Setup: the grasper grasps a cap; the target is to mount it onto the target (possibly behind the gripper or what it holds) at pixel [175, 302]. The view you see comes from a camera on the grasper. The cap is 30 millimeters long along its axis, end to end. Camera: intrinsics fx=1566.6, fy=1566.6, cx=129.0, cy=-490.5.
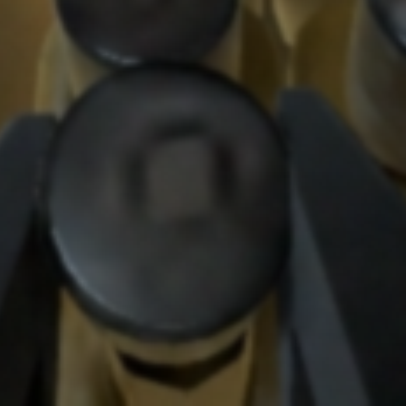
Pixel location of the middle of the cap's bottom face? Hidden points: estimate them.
x=169, y=245
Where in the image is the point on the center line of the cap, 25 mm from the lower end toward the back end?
x=167, y=203
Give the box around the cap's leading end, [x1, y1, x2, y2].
[65, 134, 274, 365]
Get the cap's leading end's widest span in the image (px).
231 px
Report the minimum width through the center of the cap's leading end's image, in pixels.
209 px
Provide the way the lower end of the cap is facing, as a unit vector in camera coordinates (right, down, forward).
[0.03, 0.51, 0.86]
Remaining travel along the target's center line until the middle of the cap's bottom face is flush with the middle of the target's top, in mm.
Unclear from nearly end-on: about 0 to 4 mm. A look from the side would settle it.
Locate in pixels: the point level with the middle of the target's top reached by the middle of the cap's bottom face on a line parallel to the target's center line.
x=170, y=252
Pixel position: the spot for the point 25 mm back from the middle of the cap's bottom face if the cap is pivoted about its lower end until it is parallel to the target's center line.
x=159, y=143
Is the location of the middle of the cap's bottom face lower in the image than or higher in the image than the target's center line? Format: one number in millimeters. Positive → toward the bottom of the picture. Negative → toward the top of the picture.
-3.4
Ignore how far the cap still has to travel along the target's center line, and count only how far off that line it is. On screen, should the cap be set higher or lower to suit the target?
lower
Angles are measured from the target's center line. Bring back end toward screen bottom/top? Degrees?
Toward screen top, 8.1°
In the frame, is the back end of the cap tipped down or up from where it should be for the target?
down
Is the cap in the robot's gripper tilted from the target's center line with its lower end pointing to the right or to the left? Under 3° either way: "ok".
ok
